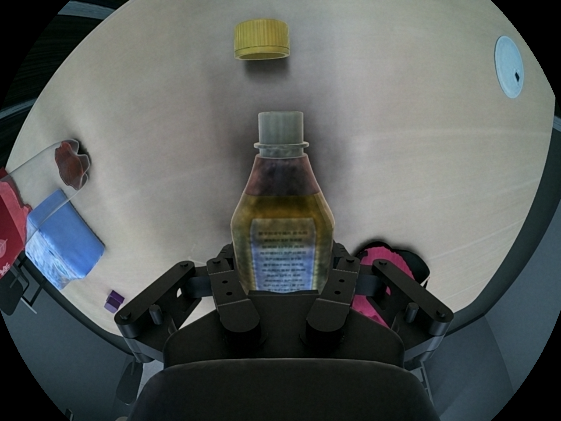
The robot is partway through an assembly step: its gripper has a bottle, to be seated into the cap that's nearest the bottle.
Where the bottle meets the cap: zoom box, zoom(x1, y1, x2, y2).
zoom(130, 0, 430, 300)
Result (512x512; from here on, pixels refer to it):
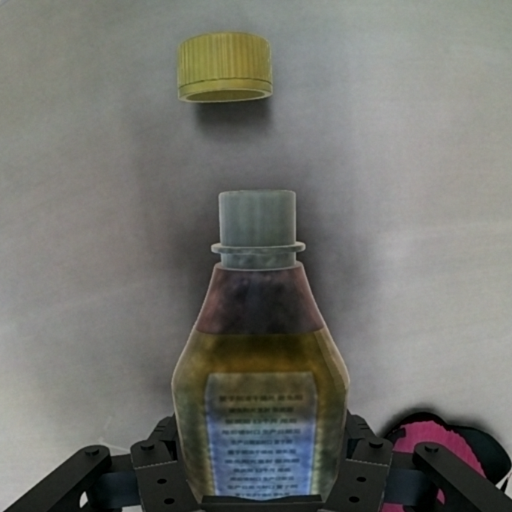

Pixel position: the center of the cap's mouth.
(225, 95)

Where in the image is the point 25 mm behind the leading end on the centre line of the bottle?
(258, 263)

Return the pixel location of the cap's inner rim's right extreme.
(265, 94)

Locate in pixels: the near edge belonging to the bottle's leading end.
(258, 189)

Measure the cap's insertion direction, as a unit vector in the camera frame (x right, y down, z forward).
[-0.03, -0.82, -0.57]

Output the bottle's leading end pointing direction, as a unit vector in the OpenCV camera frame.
[-0.02, -0.91, -0.41]

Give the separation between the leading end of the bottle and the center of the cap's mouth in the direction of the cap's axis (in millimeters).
34 mm

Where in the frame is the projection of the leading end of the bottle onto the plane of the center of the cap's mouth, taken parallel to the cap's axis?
(254, 93)

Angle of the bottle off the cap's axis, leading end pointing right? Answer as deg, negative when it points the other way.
+1

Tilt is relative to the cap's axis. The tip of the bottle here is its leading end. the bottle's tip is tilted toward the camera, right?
no

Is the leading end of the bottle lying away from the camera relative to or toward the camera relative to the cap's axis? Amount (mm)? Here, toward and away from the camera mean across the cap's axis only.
Can't tell exactly from this view: probably between 6 mm toward and 5 mm away. I'd look again from closer, or from another side.
